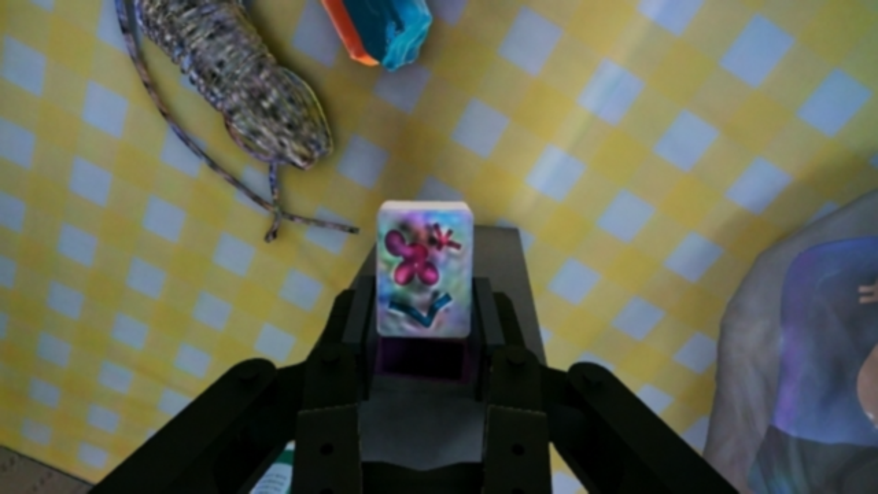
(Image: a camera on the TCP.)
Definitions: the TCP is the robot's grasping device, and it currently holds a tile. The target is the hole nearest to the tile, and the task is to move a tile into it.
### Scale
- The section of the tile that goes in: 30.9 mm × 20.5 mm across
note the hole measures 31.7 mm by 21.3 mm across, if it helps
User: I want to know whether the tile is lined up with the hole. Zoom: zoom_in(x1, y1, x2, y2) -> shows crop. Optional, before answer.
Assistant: zoom_in(290, 120, 590, 420)
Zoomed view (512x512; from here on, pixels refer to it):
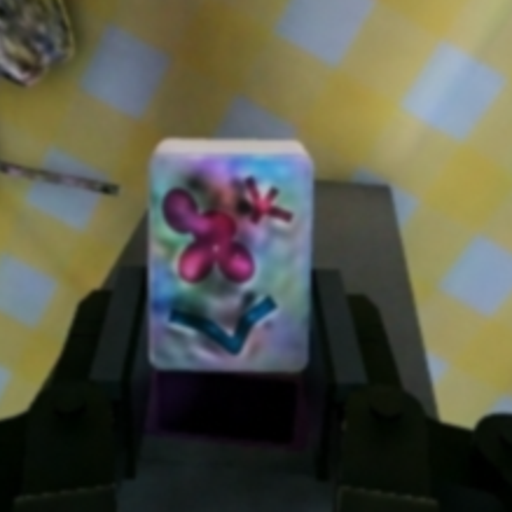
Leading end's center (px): [228, 352]
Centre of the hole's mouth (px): [222, 403]
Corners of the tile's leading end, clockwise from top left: [158, 331], [297, 334], [307, 375], [149, 372]
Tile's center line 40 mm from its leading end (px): [234, 159]
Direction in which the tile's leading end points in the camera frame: [-0.04, 0.97, 0.24]
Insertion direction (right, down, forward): [-0.06, 0.92, 0.40]
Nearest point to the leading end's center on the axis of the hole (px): [225, 351]
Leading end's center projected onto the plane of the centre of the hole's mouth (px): [225, 404]
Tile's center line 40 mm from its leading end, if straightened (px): [238, 168]

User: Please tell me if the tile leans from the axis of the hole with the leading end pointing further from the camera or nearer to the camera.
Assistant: Nearer

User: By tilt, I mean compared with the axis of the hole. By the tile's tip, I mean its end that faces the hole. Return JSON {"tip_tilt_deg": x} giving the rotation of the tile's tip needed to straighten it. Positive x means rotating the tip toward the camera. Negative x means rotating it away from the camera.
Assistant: {"tip_tilt_deg": -10}

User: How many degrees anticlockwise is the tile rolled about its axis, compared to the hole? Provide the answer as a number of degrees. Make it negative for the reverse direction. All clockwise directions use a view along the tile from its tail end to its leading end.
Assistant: 7

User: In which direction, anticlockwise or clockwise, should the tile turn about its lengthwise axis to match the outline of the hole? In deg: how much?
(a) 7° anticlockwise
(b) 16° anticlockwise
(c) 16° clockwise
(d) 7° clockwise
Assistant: d

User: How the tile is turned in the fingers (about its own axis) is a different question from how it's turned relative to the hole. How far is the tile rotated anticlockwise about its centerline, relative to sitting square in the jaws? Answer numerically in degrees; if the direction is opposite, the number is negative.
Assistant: 0
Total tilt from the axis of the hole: 10°
